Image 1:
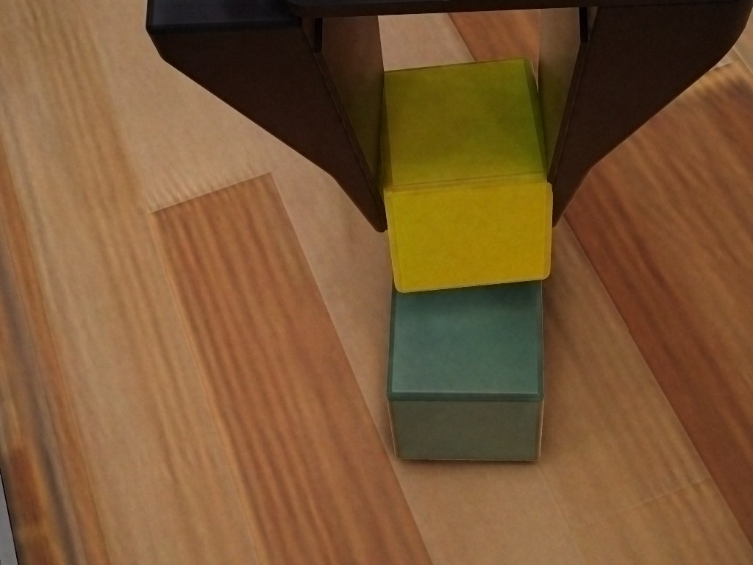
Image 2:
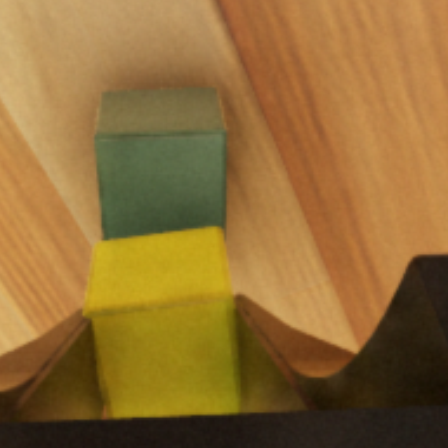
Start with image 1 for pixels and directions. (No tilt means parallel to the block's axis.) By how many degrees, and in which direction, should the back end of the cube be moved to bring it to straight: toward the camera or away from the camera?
4°, toward the camera
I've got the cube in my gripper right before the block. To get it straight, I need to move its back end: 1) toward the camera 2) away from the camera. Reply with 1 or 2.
1
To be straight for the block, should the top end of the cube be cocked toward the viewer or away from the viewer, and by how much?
Toward the viewer, 4°
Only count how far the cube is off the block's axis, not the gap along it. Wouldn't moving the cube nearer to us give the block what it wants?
No
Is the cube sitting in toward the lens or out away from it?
in
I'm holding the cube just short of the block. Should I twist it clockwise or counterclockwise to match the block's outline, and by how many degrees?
Clockwise, 6 degrees.
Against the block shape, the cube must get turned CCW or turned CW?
CW
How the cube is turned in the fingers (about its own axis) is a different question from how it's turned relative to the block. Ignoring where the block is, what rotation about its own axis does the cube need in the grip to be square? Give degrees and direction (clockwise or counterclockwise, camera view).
5° clockwise
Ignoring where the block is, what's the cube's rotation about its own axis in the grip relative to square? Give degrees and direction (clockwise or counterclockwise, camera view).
5° counterclockwise
